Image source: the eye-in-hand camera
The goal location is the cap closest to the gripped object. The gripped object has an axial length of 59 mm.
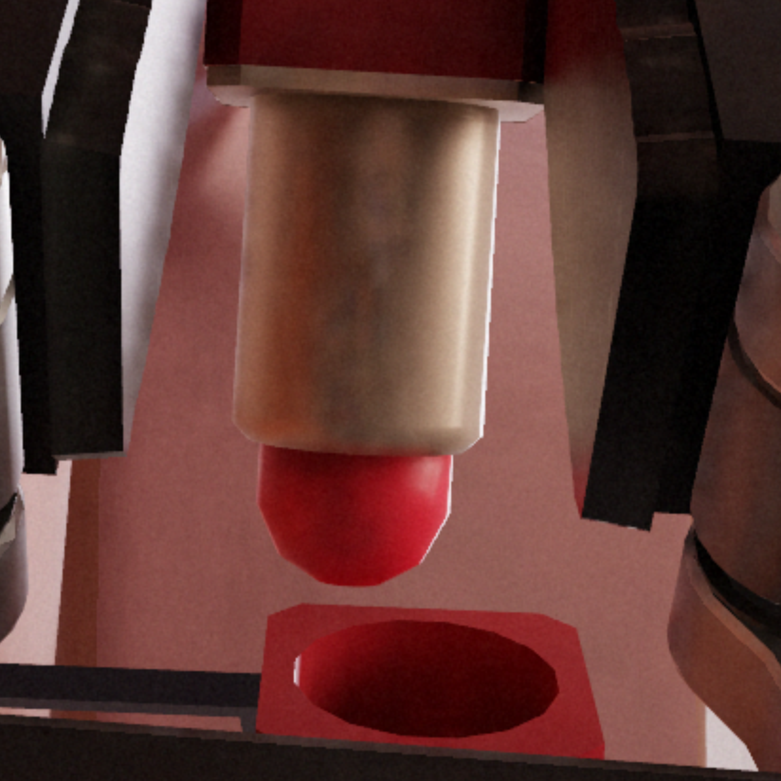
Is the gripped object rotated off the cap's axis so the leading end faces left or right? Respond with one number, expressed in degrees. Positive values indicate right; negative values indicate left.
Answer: -1
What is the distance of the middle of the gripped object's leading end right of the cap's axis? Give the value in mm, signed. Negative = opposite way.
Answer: -5.1
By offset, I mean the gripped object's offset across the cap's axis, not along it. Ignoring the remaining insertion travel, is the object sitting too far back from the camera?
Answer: No.
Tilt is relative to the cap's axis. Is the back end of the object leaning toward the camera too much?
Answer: No
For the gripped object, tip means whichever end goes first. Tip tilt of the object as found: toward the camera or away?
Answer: As found, the tip is tilted 14° toward the camera.
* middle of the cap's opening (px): (425, 675)
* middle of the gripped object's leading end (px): (348, 581)
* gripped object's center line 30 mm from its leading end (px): (376, 97)
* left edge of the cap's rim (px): (292, 668)
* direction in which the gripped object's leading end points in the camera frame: [-0.06, 1.00, -0.03]
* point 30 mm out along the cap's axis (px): (449, 209)
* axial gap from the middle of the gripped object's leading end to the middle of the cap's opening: 6.4 mm
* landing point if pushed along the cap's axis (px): (344, 677)
